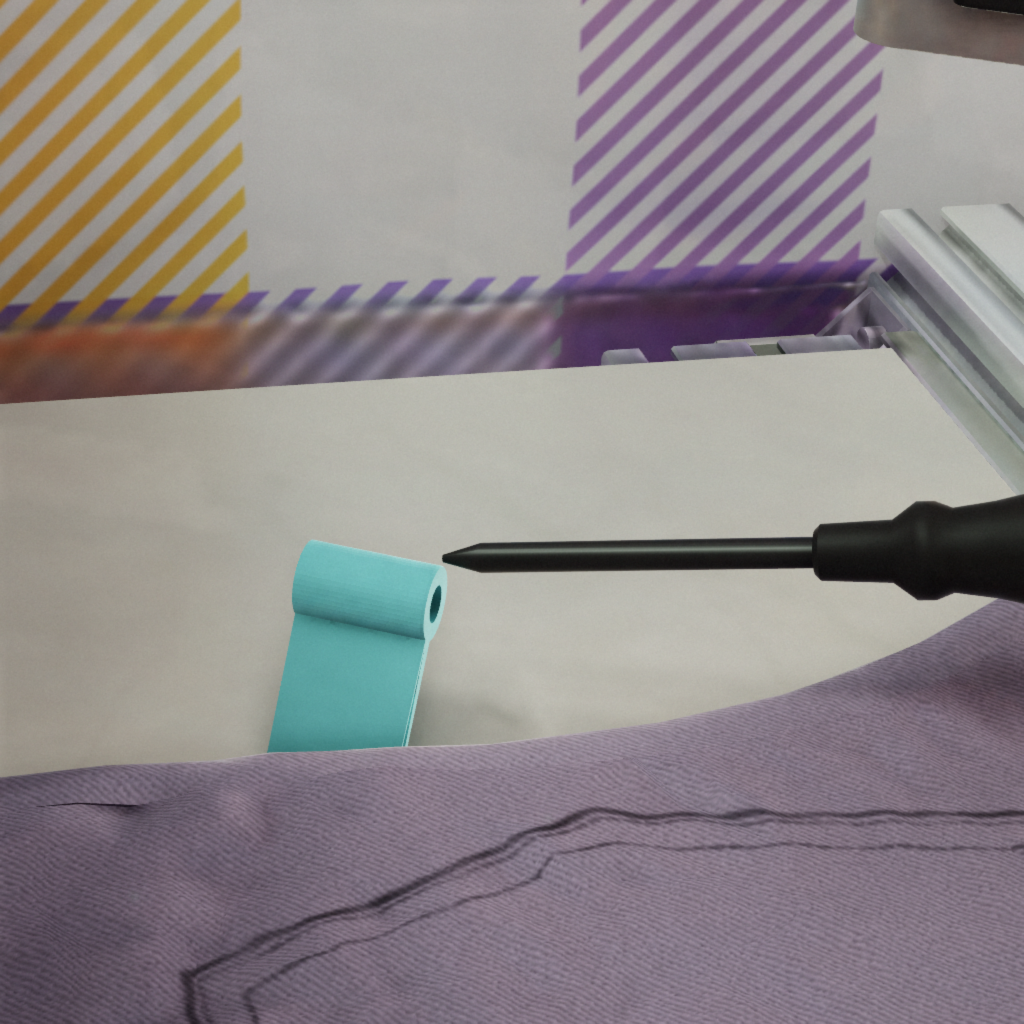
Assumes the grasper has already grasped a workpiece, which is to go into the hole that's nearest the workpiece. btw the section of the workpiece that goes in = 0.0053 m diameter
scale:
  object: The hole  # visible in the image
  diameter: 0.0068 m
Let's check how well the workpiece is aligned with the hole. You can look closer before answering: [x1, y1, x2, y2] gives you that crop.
[400, 440, 600, 640]
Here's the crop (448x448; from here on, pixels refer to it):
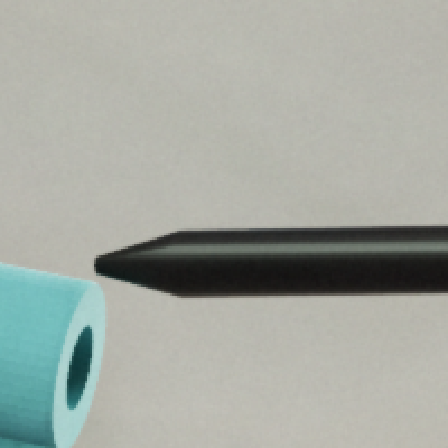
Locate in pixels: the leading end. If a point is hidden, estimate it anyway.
[96, 265]
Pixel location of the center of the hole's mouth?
[79, 367]
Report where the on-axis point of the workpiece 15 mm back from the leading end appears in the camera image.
[281, 262]
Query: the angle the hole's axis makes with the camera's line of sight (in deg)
76
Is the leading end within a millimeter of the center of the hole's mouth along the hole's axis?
Yes
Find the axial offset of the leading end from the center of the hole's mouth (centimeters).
0.03
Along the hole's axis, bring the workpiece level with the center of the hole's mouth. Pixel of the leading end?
[93, 264]
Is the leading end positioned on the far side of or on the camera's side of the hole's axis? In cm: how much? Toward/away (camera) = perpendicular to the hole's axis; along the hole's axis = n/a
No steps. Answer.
0.25 cm to the camera's side
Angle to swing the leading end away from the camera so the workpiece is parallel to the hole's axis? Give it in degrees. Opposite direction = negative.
-4
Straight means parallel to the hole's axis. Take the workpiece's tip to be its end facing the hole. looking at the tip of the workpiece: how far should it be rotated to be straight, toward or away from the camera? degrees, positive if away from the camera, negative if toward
-4°
